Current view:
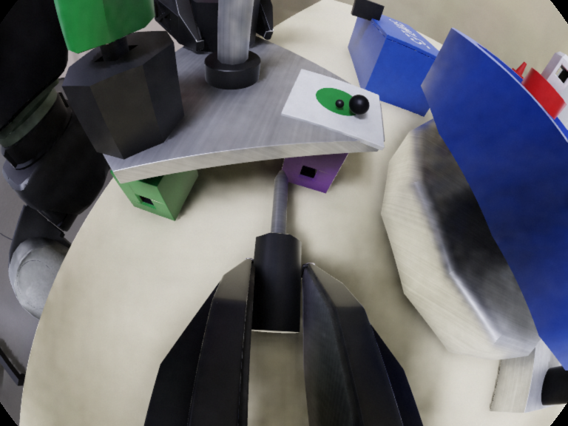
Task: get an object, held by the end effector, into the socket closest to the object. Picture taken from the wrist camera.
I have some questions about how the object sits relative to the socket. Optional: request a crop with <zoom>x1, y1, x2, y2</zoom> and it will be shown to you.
<zoom>220, 100, 380, 260</zoom>
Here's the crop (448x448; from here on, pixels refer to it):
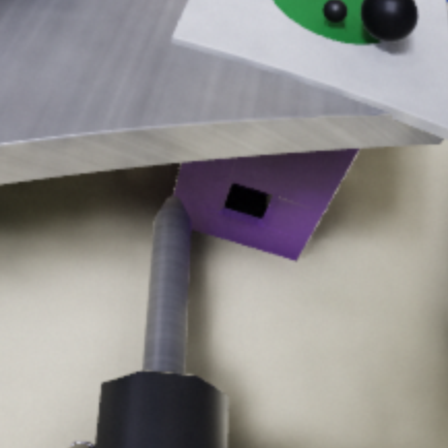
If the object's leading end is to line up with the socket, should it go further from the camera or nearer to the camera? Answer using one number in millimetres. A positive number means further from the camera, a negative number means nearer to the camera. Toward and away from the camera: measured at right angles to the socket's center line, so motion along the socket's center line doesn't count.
4.3
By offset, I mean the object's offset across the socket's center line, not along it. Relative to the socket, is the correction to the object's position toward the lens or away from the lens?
Away from the lens
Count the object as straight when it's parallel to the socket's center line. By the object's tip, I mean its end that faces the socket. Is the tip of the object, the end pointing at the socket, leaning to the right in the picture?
No
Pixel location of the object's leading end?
(173, 199)
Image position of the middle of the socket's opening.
(247, 204)
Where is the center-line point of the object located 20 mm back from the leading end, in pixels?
(166, 326)
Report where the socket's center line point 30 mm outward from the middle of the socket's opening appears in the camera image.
(202, 385)
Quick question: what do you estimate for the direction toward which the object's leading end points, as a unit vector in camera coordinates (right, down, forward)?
[0.04, -0.86, 0.51]
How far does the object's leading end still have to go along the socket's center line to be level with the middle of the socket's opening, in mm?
6.5 mm
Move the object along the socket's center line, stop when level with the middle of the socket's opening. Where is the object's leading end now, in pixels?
(185, 166)
